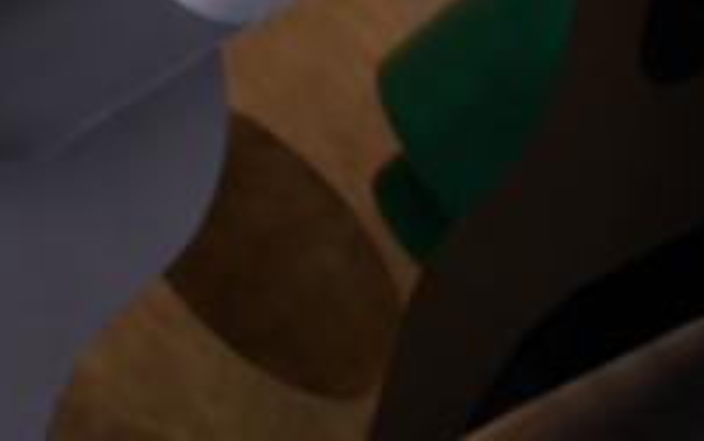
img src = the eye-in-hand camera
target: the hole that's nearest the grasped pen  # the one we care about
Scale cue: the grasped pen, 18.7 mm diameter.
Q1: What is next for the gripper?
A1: Swing the grasped pen's rear end 6° closer to the camera, pivoting on its leading end. Shift the grasped pen 5.8 mm up in the image. Then guide it straight in.
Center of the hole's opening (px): (266, 243)
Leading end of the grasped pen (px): (433, 240)
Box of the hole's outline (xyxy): [113, 93, 408, 401]
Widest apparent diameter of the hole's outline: 382 px
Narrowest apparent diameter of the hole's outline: 189 px
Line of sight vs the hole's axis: 63°
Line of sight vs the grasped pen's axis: 72°
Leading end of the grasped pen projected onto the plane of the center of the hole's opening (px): (341, 319)
